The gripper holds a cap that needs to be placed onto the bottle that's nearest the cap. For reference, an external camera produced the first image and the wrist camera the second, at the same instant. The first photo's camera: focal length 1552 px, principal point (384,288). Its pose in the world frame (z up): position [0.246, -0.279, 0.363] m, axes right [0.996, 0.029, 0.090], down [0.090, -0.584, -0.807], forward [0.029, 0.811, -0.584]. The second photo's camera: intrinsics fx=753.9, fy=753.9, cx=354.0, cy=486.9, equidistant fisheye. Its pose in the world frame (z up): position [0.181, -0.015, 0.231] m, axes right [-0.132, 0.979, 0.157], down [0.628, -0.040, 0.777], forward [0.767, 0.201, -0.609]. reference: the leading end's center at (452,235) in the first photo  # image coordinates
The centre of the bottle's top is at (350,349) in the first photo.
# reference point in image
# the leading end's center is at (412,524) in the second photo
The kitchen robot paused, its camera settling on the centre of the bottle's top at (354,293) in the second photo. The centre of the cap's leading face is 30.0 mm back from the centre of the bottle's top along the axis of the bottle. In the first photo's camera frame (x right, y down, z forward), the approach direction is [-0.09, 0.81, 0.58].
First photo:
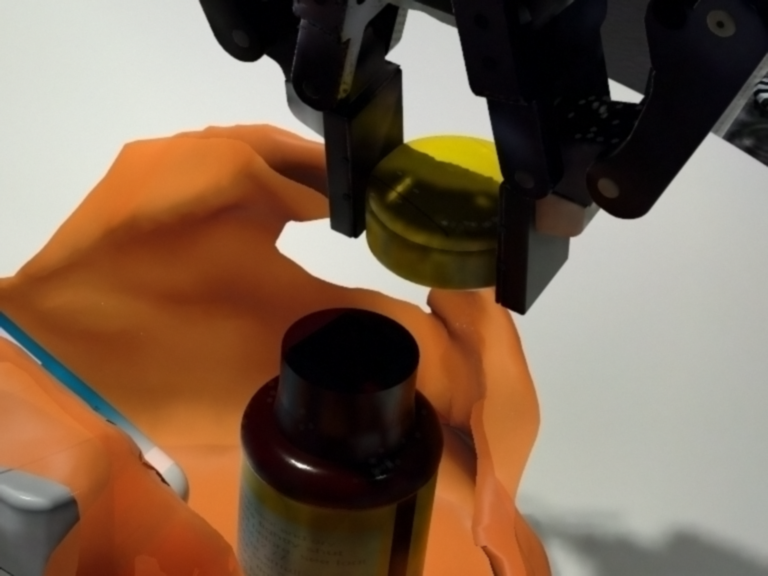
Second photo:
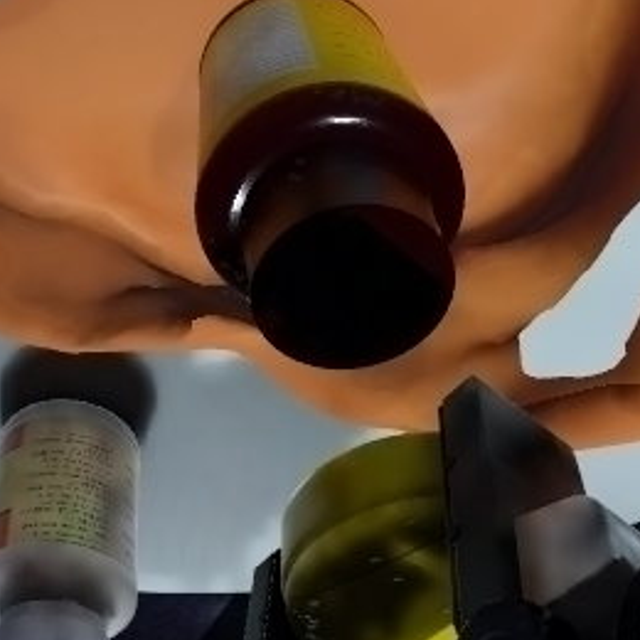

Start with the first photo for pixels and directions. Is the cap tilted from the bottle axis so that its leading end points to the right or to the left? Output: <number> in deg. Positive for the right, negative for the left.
2

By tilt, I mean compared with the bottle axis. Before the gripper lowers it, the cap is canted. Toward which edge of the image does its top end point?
Left

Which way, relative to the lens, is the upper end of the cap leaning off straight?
Toward the lens

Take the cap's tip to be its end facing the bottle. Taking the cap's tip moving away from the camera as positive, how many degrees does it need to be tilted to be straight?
-3°

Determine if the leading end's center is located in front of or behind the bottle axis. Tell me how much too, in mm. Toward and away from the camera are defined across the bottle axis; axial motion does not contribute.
Behind, 8.0 mm

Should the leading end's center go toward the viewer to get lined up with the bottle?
Yes
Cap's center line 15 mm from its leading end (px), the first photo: (458,182)
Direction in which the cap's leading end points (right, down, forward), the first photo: [-0.05, 0.77, 0.63]
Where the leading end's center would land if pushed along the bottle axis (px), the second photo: (377,387)
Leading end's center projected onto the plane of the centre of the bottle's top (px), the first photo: (438,339)
